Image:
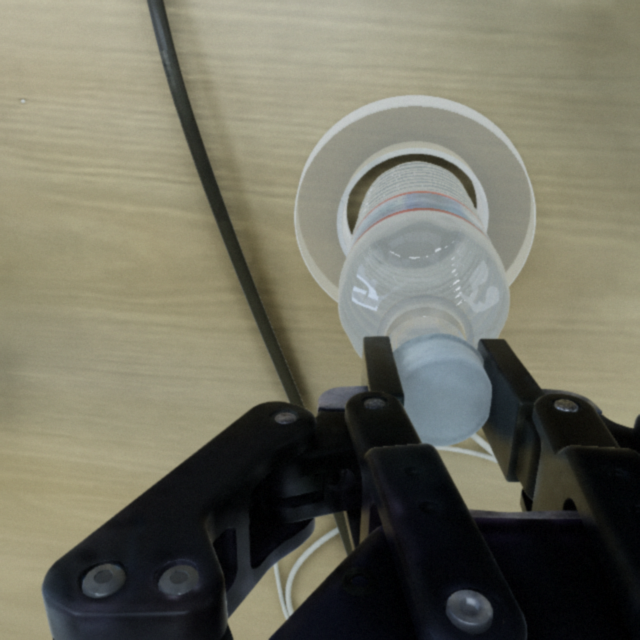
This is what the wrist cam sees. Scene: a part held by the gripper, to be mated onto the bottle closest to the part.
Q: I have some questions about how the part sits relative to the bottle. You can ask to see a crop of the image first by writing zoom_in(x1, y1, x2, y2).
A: zoom_in(350, 230, 560, 440)
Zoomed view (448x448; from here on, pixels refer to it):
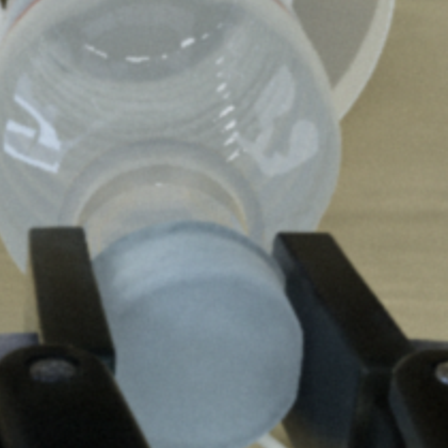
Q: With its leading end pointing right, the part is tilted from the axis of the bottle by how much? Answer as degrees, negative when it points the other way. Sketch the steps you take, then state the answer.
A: Leading end at (178, 323)
10 mm back along its center line: (192, 362)
If it were straight, that would be at (181, 363)
The difference has a component of 10.6 px right
At about 8.5 px/mm, that's 10.6 / 8.5 = 1.2 mm
Its rear end leans asin(1.2 / 10) = 7° that way, so its leading end points left
Answer: -7
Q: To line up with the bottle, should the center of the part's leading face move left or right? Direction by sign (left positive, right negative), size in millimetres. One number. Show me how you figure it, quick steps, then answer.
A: Leading end at (178, 323), bottle at (161, 267)
Gap along the axis ≈ 20.6 mm
Pushed straight on, it lands at (171, 253)
Its miss has a component of 10.8 px right
Scale that way ≈ 7.17 px/mm
Offset = 10.8 / 7.17 = 1.5 mm
Answer: 1.5
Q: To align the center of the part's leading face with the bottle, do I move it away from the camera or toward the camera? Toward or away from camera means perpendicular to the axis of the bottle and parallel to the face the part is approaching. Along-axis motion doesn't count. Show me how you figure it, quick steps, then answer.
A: Leading end at (178, 323), bottle at (161, 267)
Gap along the axis ≈ 20.6 mm
Pushed straight on, it lands at (171, 253)
Its miss has a component of 12.4 px toward the camera
Scale that way ≈ 6.38 px/mm
Offset = 12.4 / 6.38 = 1.9 mm
Answer: Away
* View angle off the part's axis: 30 degrees
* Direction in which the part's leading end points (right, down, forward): [0.00, -0.38, 0.93]
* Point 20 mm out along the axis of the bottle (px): (167, 335)
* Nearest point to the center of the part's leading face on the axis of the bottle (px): (167, 337)
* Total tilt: 7 degrees
